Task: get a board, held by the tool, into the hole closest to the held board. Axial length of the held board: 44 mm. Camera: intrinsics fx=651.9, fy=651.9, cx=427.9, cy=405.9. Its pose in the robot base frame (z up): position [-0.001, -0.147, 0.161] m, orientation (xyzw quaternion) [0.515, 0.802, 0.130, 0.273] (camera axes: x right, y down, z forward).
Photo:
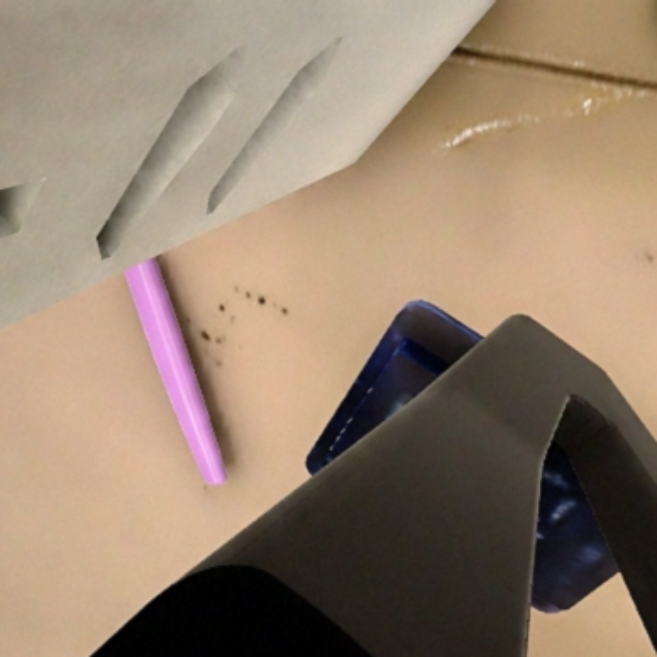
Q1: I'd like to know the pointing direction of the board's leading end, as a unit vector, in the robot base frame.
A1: [-0.20, -0.97, 0.10]
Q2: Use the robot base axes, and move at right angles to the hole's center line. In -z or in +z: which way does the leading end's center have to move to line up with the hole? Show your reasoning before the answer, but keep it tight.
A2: Move right ≈ 2.7 mm, along [-0.72, 0.34, -0.60]
Move away from the camera ≈ 0.3 mm, along [0.54, -0.26, -0.80]
z: 2.7 × -0.6 + 0.3 × -0.8 = -1.9 mm
Answer: -z
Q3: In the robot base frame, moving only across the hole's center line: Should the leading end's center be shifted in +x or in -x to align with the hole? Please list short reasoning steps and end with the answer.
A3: Move right ≈ 2.7 mm, along [-0.72, 0.34, -0.60]
Move away from the camera ≈ 0.3 mm, along [0.54, -0.26, -0.80]
x: 2.7 × -0.72 + 0.3 × 0.54 = -1.8 mm
Answer: -x
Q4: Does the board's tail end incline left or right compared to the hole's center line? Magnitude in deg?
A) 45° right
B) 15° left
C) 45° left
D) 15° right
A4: D
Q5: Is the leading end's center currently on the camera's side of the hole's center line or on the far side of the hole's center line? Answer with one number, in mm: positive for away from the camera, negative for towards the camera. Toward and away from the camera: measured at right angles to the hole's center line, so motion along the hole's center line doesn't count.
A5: -0.3
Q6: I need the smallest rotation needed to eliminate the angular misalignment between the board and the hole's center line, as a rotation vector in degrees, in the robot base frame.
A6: [5, -3, -14]
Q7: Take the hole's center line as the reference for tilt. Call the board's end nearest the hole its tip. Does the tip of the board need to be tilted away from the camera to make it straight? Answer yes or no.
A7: no
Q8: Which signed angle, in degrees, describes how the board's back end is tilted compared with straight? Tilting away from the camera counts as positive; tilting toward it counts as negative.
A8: -4°
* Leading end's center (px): (349, 389)
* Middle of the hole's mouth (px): (165, 165)
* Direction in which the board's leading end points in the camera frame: [-0.84, -0.53, -0.13]
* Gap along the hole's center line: 34.1 mm
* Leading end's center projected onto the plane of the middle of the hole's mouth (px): (148, 180)
